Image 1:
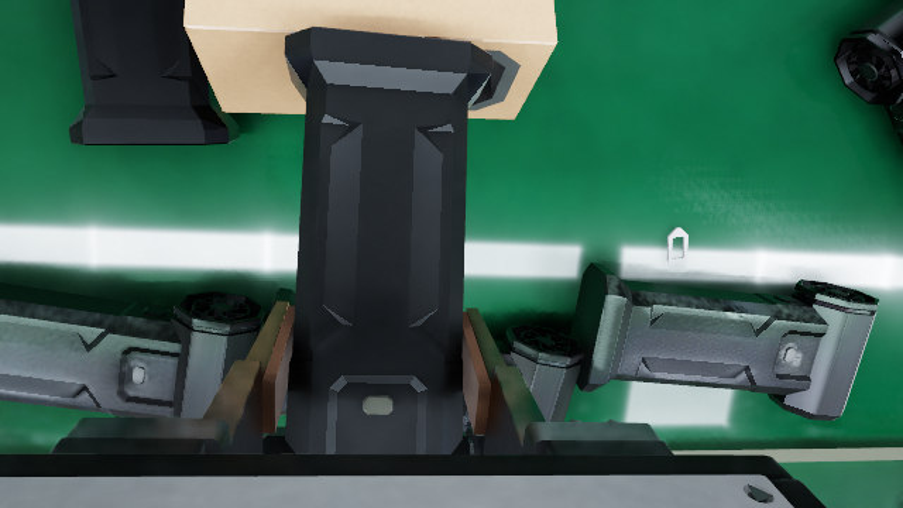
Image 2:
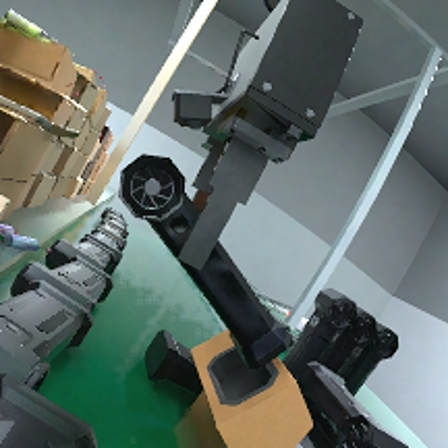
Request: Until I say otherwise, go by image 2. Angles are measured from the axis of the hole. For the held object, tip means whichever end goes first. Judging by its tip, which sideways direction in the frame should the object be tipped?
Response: Left
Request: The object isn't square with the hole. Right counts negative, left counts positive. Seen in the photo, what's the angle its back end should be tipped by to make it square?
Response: -8°
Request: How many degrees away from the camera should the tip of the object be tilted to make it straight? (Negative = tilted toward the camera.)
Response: 3°
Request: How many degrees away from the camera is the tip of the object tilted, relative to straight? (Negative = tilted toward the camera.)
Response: -3°
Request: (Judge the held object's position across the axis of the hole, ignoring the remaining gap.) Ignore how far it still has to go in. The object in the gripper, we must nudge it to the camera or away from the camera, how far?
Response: To the camera, 10.5 mm.
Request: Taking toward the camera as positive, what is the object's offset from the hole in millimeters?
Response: -10.5 mm
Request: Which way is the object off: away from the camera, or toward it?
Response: away
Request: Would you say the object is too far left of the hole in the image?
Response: No
